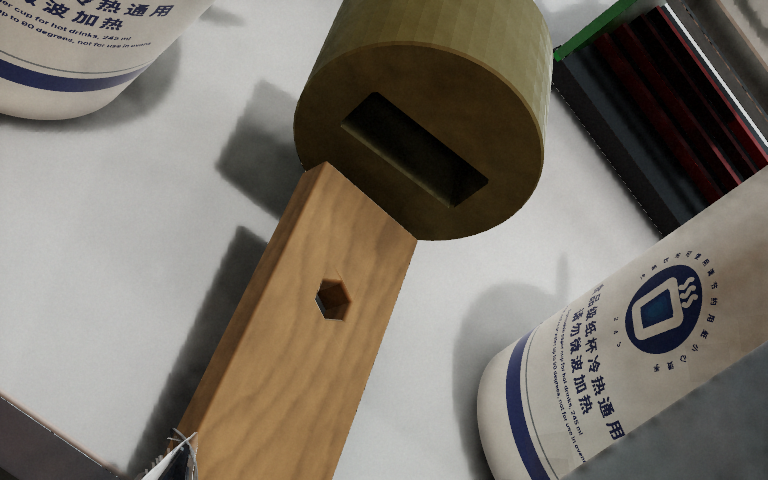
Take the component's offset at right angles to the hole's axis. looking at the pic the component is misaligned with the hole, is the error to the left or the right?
to the left
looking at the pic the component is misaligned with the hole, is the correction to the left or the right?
to the right
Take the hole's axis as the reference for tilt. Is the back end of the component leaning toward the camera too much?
No
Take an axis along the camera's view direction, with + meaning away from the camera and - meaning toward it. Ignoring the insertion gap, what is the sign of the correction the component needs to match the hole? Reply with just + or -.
-
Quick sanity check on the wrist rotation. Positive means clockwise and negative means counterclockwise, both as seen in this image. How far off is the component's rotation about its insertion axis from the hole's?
7°
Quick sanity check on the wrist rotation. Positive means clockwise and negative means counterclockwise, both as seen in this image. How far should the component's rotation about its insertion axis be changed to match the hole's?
-7°
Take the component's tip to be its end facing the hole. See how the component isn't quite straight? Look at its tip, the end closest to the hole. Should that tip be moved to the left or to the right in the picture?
Left
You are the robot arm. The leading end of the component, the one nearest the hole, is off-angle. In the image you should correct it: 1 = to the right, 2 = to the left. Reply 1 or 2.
2
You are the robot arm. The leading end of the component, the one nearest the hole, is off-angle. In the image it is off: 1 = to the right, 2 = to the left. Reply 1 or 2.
1
